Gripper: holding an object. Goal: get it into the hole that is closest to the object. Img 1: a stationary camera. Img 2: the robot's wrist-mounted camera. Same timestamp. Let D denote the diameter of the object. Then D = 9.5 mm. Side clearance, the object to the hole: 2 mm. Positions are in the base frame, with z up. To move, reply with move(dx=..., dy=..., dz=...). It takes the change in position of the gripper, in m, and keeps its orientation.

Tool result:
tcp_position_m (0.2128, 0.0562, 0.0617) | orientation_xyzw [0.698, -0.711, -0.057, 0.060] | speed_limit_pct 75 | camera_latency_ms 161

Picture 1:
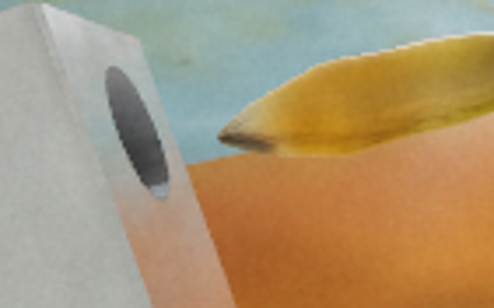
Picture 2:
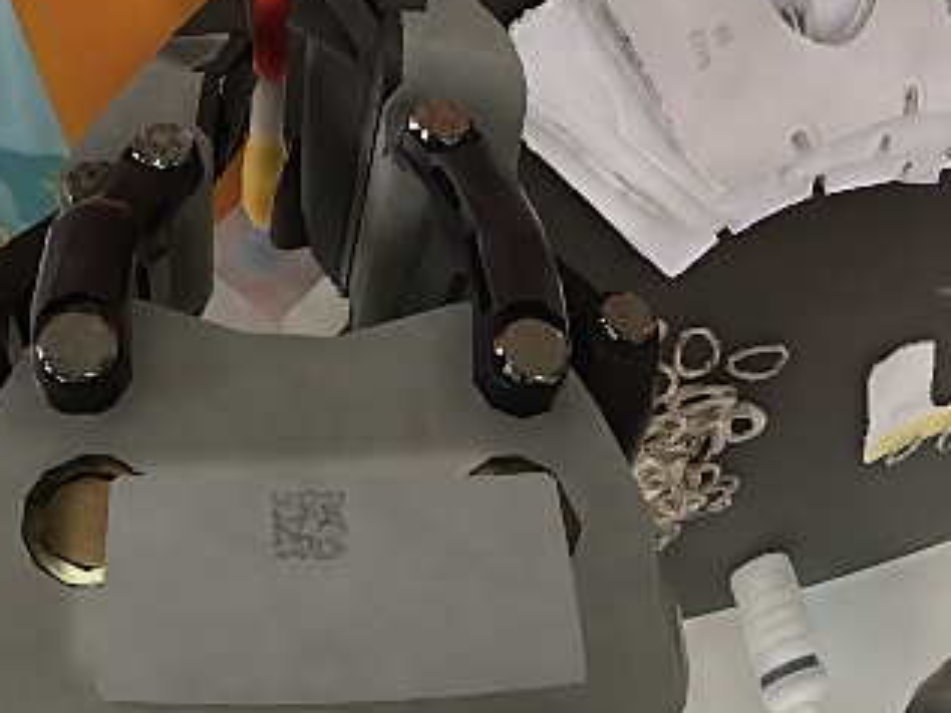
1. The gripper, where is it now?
(0.2128, 0.0562, 0.0617)
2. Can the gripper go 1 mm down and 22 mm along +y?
move(dx=0.0000, dy=0.0220, dz=-0.0010)
